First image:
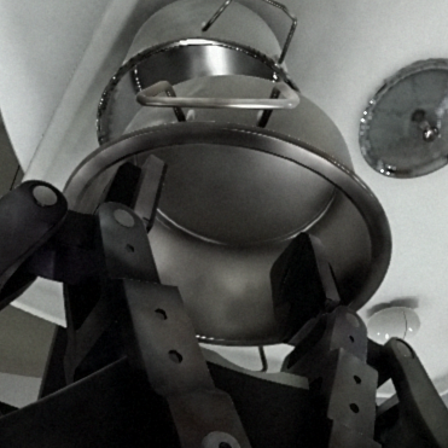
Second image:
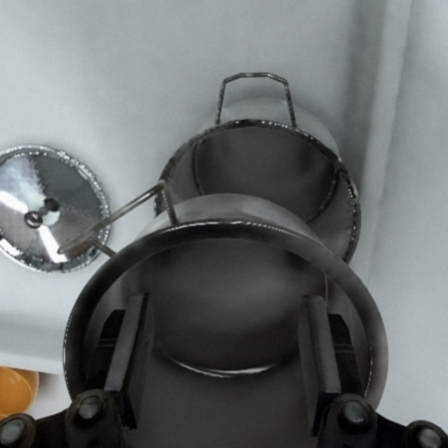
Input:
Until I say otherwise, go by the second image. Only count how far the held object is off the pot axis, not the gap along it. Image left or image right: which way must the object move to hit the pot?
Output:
Image right
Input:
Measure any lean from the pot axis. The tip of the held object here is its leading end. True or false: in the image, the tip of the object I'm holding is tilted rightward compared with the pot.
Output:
False
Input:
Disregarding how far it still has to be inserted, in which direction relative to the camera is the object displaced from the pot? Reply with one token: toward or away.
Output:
away
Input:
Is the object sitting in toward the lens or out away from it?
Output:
out
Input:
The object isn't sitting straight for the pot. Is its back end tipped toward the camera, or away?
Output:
Toward
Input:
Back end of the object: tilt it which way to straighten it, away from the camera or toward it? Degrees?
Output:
Away from the camera, 5°
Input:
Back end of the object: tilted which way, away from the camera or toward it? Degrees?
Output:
Toward the camera, 5°
